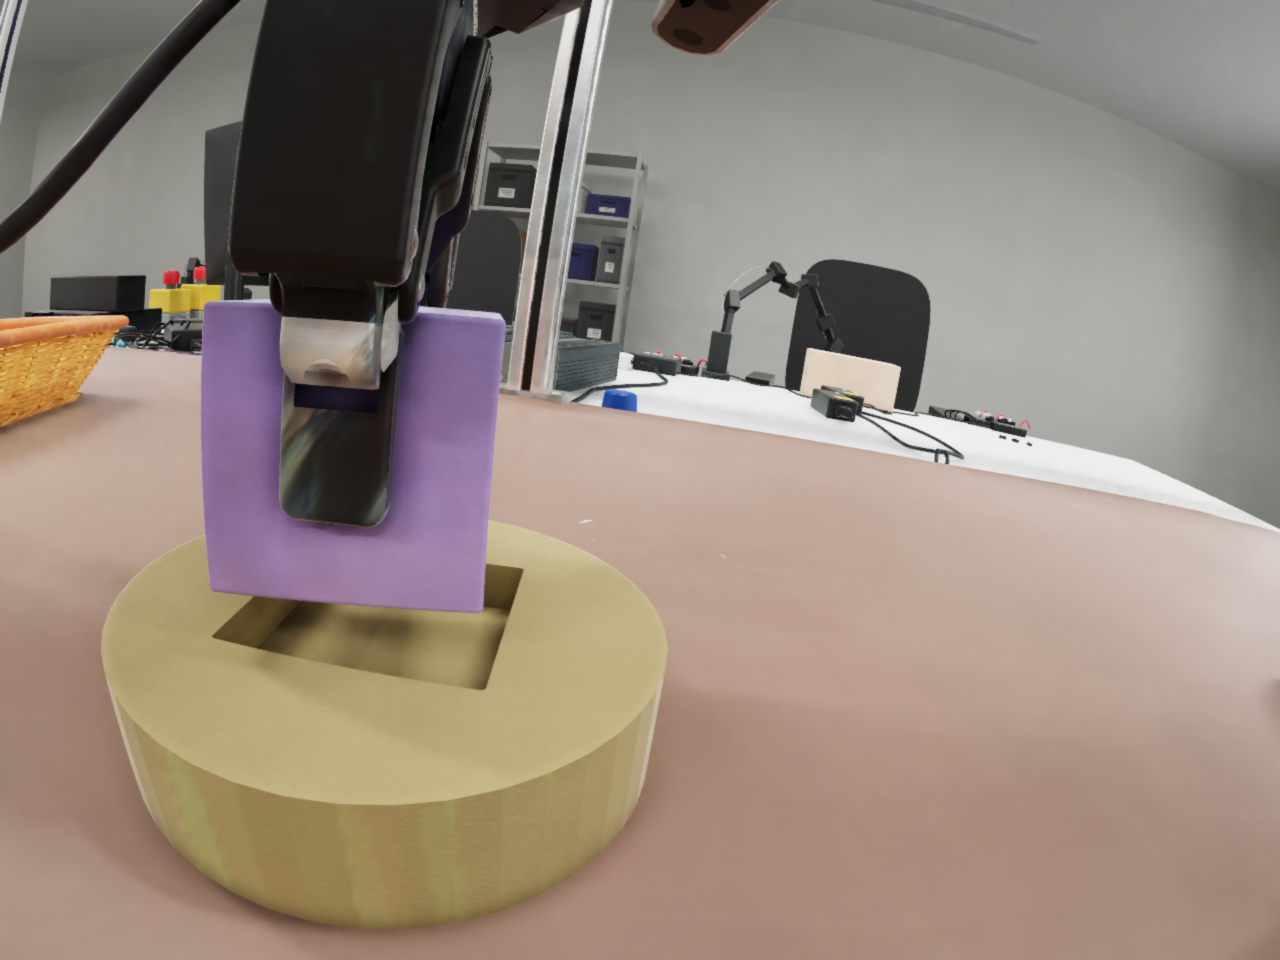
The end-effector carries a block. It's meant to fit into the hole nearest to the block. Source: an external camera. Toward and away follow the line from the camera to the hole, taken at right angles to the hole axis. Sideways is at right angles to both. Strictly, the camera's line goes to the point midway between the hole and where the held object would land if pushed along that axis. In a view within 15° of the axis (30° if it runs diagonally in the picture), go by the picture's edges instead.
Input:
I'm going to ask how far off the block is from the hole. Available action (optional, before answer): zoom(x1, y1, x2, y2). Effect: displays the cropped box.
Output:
zoom(20, 230, 600, 810)
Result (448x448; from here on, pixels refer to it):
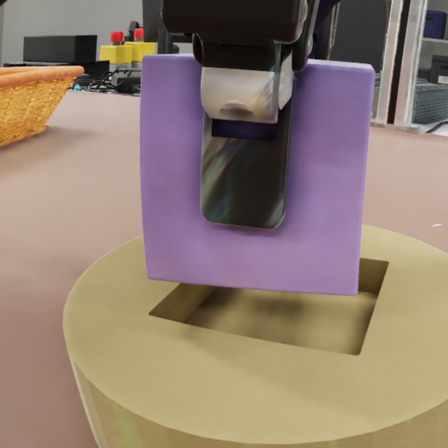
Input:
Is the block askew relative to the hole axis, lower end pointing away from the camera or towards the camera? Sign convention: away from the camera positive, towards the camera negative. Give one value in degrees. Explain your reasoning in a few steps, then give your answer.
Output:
Lower end at (265, 249)
30 mm back along its center line: (267, 158)
If it were straight, that would be at (266, 159)
The difference has a component of 0.5 px away from the camera
At about 0.76 px/mm, that's 0.5 / 0.76 = 0.7 mm
Its top leans asin(0.7 / 30) = 1° that way, so its lower end points towards the camera
=> -1
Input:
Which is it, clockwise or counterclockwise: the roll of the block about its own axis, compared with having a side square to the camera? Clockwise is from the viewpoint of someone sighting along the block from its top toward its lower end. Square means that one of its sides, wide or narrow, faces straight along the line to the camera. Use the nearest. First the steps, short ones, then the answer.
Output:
Across its lower end, its midline runs from (178, 242) to (357, 255)
Square to the camera, that would run from (174, 248) to (356, 249)
So it's rolled about 10° clockwise
=> Clockwise
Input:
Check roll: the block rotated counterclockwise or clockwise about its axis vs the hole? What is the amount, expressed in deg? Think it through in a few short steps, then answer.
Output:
Across its lower end, its midline runs from (178, 242) to (357, 255)
Matched to the hole, that would run from (184, 236) to (355, 262)
So it's rolled about 11° counterclockwise
=> Counterclockwise, 11°
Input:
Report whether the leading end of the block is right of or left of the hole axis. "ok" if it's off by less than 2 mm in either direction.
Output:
Left
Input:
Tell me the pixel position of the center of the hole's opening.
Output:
(280, 286)
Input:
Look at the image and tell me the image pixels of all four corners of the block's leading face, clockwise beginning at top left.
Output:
(202, 214), (357, 225), (357, 297), (145, 280)
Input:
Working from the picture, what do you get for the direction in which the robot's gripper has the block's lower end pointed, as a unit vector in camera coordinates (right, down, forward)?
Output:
[-0.13, 0.96, 0.24]
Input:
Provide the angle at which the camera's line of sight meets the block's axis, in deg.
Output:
68°
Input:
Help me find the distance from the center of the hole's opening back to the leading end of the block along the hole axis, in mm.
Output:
13.0 mm
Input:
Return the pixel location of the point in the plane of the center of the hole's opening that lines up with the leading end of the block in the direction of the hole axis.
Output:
(266, 285)
